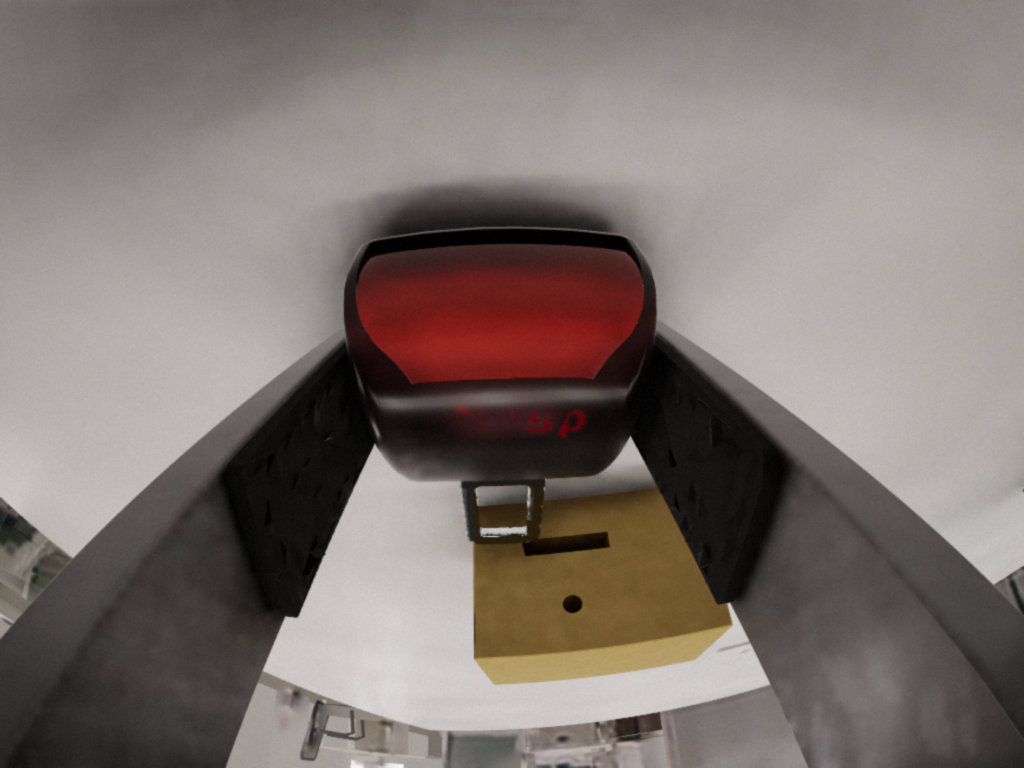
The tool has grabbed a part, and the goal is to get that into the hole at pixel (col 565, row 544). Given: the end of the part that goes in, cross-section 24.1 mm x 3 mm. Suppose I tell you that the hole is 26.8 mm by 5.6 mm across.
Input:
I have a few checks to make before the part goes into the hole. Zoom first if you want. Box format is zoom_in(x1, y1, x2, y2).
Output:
zoom_in(310, 280, 680, 650)
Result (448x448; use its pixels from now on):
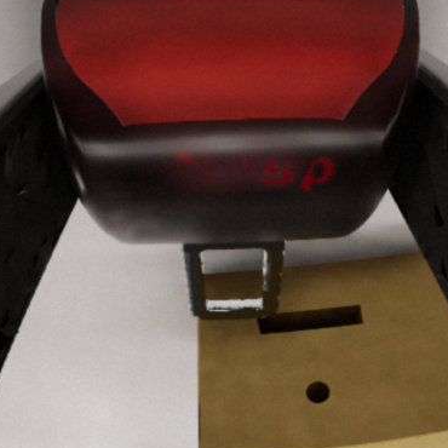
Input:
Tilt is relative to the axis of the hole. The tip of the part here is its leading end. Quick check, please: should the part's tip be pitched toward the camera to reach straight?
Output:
No
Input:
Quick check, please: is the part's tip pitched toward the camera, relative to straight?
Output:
Yes
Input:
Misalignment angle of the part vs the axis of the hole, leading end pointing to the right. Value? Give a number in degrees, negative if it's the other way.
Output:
-6
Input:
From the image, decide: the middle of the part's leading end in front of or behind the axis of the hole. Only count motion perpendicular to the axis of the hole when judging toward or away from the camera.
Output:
In front
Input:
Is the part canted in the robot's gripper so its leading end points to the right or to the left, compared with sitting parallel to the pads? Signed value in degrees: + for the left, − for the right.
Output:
1
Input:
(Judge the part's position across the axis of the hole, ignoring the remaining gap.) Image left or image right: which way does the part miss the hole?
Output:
Image left
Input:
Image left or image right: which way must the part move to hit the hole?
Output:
Image right
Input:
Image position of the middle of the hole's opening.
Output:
[309, 319]
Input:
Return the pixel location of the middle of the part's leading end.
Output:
[234, 315]
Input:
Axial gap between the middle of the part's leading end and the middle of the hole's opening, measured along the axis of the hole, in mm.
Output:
11 mm
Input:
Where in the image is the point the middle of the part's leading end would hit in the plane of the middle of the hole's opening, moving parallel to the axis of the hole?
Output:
[238, 333]
